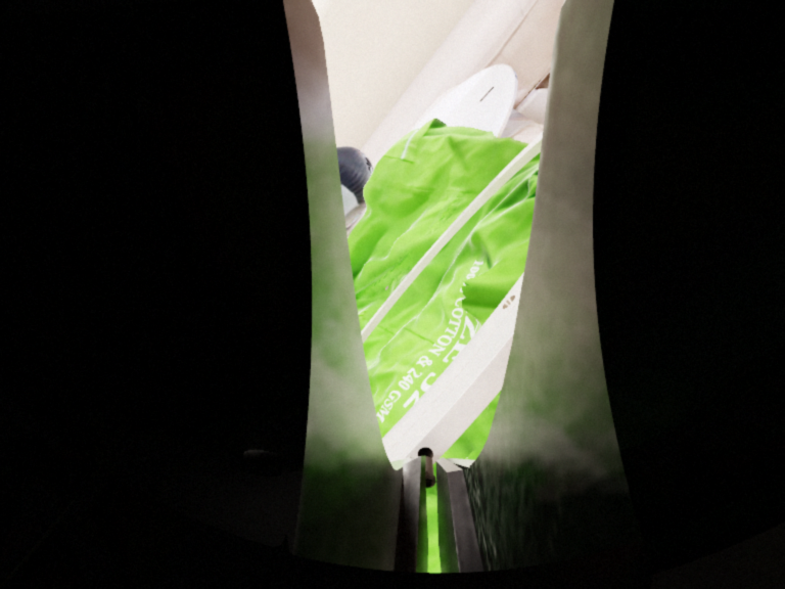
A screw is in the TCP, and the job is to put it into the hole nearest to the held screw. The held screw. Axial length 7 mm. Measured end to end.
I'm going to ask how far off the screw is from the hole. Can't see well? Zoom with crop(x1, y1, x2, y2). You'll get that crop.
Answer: crop(360, 400, 470, 510)
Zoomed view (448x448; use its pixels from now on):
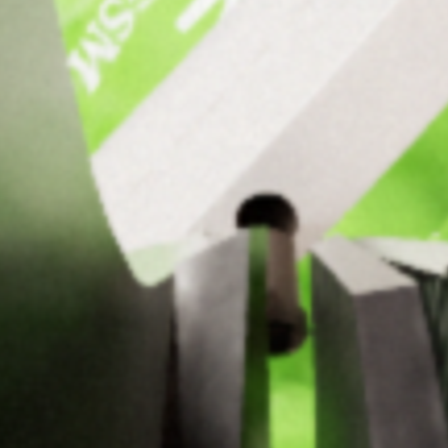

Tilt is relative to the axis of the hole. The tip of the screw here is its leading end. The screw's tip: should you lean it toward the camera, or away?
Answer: away

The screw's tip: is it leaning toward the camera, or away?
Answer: toward

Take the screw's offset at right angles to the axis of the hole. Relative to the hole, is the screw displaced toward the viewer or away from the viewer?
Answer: Away from the viewer

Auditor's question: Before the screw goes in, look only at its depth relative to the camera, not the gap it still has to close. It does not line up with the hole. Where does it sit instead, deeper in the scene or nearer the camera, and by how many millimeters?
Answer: Deeper in the scene, 0.8 mm

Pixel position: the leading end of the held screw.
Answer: x=265, y=248

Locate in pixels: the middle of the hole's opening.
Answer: x=267, y=221

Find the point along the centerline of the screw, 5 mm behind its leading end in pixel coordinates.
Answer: x=270, y=312

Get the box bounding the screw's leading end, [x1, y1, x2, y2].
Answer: [235, 229, 295, 266]

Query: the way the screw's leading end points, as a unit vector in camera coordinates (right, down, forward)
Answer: [-0.01, -0.54, 0.84]

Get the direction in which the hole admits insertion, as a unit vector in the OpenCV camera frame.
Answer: [0.04, -0.19, 0.98]

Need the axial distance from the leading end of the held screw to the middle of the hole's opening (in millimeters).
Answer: 2.0 mm

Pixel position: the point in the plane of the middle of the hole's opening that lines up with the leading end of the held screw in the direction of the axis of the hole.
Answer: x=264, y=232

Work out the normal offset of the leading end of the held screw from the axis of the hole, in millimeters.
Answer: 0.8 mm
